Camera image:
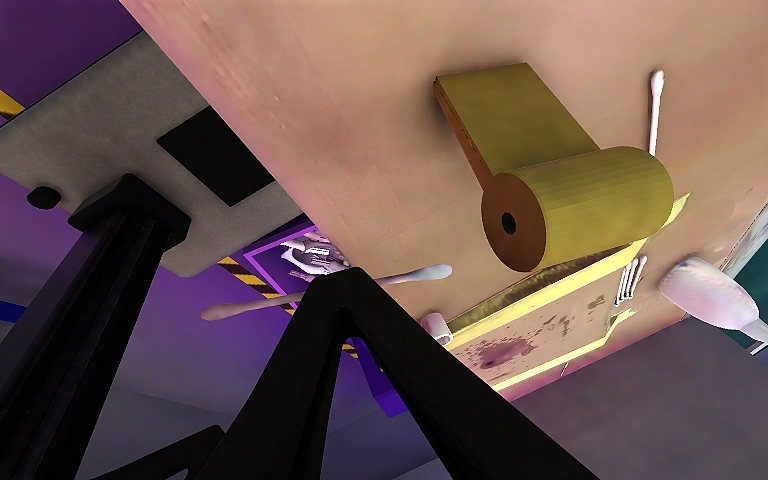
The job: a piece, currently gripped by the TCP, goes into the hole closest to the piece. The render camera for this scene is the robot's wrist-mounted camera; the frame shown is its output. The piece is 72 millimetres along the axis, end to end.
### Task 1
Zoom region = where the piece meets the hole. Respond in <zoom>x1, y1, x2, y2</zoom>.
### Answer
<zoom>320, 190, 530, 400</zoom>
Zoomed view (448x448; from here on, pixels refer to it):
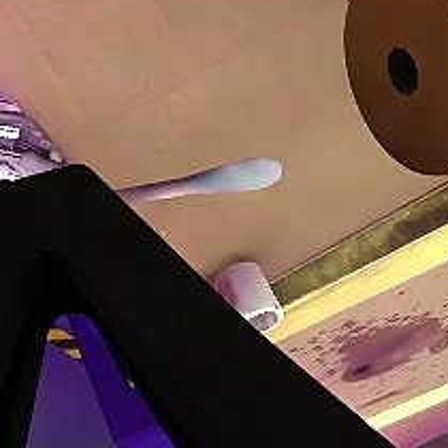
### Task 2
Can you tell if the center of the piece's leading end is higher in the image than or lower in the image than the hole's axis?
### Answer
Lower
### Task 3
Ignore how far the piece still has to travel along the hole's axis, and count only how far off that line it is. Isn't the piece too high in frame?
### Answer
No
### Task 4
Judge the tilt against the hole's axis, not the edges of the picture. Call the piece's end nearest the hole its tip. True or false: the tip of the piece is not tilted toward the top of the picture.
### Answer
True
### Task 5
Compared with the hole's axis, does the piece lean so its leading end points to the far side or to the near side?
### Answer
Near side
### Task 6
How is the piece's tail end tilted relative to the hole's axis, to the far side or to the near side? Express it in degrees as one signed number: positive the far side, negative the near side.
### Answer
9.5
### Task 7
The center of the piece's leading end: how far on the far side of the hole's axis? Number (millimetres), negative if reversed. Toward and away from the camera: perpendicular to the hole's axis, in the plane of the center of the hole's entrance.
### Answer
8.8
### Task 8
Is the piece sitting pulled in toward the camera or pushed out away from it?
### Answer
Pushed out away from the camera, 8.8 mm.
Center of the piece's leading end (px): (282, 167)
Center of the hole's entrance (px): (402, 71)
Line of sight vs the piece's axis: 78.4°
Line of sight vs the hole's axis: 57.2°
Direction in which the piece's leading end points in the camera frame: [0.98, -0.18, -0.01]
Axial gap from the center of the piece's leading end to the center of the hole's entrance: 15.1 mm
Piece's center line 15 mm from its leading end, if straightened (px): (175, 197)
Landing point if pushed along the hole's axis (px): (384, 139)
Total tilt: 10.6°
